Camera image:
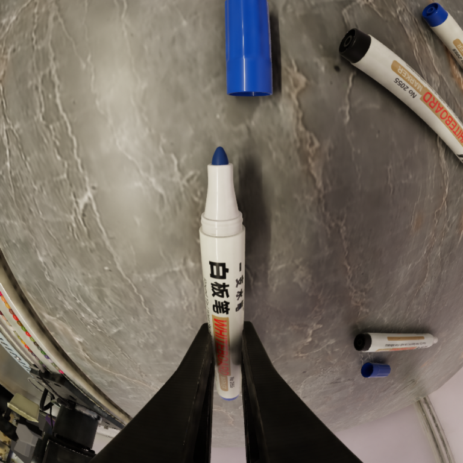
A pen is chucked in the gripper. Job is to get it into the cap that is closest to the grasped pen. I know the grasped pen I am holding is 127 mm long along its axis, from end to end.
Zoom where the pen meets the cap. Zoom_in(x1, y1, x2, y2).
zoom_in(110, 50, 300, 240)
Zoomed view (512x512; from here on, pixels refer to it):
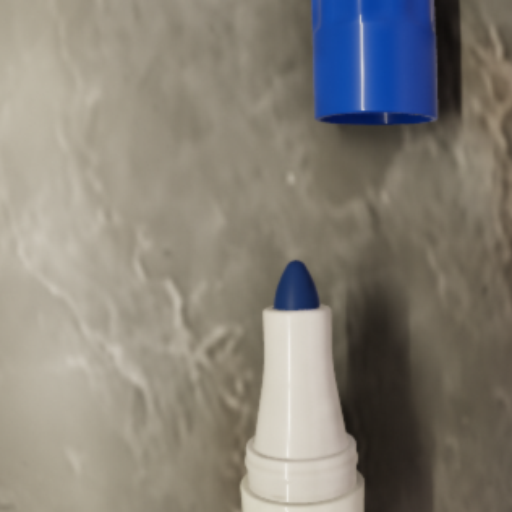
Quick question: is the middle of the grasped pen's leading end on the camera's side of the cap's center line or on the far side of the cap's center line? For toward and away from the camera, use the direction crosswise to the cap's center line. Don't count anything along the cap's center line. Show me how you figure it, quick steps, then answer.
Leading end at (295, 260), cap at (376, 119)
Gap along the axis ≈ 15.4 mm
Pushed straight in, it lands at (290, 107)
Its miss has a component of 13.1 px towards the camera
Scale that way ≈ 1.09 px/mm
Offset = 13.1 / 1.09 = 12.0 mm
Final answer: camera's side
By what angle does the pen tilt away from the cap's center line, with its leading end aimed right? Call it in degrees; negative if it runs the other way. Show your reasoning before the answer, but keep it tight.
Leading end at (295, 260)
20 mm back along its center line: (301, 448)
If it were straight, that would be at (303, 443)
The difference has a component of 1.8 px left
At about 9.15 px/mm, that's 1.8 / 9.15 = 0.2 mm
Its rear end leans asin(0.2 / 20) = 1° that way, so its leading end points right
Final answer: 1
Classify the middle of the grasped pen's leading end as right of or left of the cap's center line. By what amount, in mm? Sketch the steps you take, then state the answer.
Leading end at (295, 260), cap at (376, 119)
Gap along the axis ≈ 15.4 mm
Pushed straight in, it lands at (290, 107)
Its miss has a component of 85.0 px left
Scale that way ≈ 9.56 px/mm
Offset = 85.0 / 9.56 = 8.9 mm
Final answer: left, 8.9 mm
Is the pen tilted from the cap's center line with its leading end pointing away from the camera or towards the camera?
away
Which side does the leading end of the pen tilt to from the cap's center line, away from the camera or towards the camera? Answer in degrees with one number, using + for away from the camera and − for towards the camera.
4
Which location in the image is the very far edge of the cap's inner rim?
(373, 124)
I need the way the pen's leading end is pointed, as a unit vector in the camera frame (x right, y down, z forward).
[-0.01, -0.91, -0.41]
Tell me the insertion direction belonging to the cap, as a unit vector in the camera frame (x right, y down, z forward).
[-0.03, -0.88, -0.47]
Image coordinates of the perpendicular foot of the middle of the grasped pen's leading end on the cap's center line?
(377, 247)
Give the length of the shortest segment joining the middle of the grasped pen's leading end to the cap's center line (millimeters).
15.0 mm
